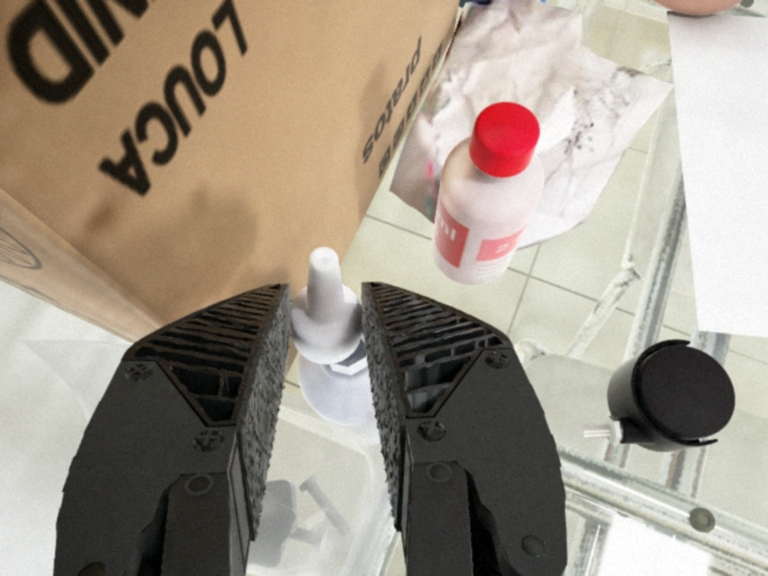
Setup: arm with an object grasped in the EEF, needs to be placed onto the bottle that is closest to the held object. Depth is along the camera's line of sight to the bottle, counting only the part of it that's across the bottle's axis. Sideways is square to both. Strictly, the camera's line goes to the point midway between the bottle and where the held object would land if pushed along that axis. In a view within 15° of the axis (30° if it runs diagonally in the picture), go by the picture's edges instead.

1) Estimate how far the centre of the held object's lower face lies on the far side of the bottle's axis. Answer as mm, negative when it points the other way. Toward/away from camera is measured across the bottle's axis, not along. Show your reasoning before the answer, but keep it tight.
Bottom at (326, 332), bottle at (345, 341)
Gap along the axis ≈ 4.8 mm
Pushed straight on, it lands at (328, 337)
Its miss has a component of 10.1 px away from the camera
Scale that way ≈ 3.35 px/mm
Offset = 10.1 / 3.35 = 3.0 mm
Final answer: +3.0

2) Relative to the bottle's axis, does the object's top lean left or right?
right

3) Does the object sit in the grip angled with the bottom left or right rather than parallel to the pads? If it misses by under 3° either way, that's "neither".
neither

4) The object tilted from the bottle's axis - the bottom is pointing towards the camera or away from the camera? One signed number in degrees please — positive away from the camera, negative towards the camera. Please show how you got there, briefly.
If it were straight, the object would be seen about 18° from end-on
It's seen about 22° from end-on
Its top leans 22 - 18 = 4° away from the camera, so its bottom points towards the camera
Final answer: -4
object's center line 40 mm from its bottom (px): (323, 262)
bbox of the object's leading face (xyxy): [291, 300, 361, 365]
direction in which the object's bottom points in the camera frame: [-0.07, 0.45, 0.89]
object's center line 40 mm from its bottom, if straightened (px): (305, 279)
